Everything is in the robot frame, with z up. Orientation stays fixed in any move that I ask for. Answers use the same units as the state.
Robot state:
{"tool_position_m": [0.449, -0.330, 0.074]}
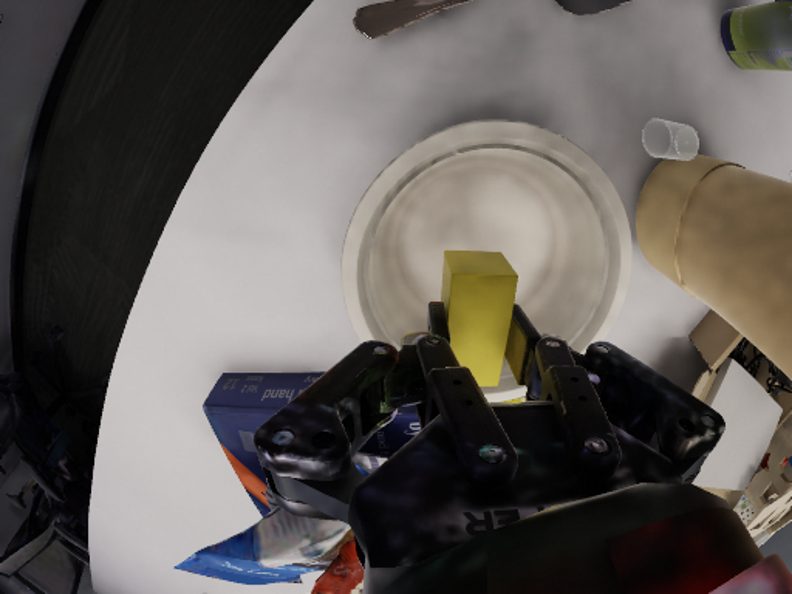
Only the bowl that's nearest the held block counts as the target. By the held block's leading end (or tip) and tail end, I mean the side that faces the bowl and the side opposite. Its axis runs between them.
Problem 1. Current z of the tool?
0.074
